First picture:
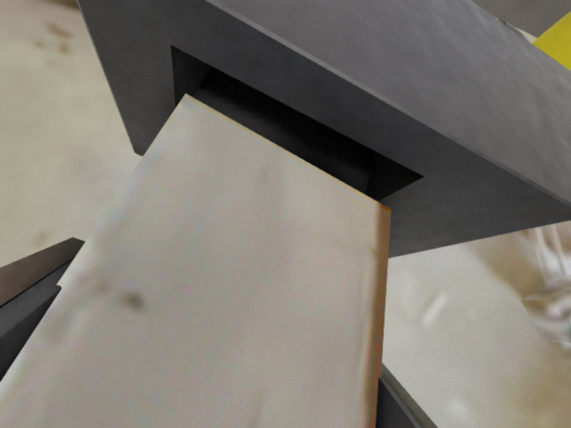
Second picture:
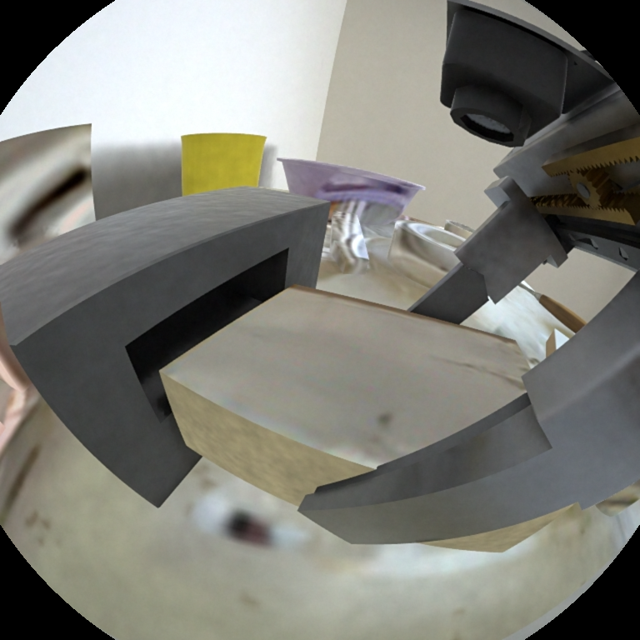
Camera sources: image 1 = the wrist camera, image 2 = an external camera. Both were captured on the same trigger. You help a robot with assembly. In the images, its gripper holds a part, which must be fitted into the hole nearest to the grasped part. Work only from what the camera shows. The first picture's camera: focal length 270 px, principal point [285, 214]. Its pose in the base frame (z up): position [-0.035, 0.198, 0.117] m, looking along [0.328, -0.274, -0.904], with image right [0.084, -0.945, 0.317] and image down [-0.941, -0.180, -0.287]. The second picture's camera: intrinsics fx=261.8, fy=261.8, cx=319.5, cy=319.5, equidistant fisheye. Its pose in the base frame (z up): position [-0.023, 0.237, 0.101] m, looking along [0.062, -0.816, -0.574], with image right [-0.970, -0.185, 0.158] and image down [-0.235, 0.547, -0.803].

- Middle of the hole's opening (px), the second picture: [229, 321]

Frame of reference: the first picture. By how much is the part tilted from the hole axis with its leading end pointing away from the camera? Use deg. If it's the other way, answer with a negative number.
7

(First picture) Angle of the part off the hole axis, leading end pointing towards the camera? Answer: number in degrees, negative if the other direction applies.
-7
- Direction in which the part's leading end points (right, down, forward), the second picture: [-0.92, -0.25, 0.30]
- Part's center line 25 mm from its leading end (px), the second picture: [314, 375]
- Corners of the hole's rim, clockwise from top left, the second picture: [124, 346], [289, 247], [282, 309], [160, 423]
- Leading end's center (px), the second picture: [246, 351]

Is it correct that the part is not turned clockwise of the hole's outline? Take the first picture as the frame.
No

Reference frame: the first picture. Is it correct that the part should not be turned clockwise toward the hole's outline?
Yes
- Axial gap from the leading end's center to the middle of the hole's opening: 4.7 mm
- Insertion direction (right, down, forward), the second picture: [-0.90, -0.35, 0.25]
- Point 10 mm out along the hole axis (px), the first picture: [279, 176]

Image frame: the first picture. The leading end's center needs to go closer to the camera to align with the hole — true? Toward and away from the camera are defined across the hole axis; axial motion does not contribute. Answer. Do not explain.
Yes

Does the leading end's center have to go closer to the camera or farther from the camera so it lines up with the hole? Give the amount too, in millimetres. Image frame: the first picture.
12.2 mm closer
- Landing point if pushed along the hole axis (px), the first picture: [284, 169]
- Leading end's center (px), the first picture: [280, 181]
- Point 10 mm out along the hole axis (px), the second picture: [255, 333]
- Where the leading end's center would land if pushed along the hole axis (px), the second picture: [236, 346]
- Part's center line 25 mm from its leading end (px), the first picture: [258, 250]

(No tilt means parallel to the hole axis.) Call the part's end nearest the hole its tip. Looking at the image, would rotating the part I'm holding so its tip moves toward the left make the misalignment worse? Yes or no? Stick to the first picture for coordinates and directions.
Yes

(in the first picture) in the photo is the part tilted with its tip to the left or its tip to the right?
left
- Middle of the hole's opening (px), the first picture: [290, 147]
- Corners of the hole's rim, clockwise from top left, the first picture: [170, 44], [424, 176], [362, 209], [176, 123]

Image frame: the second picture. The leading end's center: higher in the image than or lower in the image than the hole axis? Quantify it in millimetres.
6.4 mm lower

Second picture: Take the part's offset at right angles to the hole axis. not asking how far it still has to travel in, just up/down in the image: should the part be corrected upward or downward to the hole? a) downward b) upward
b
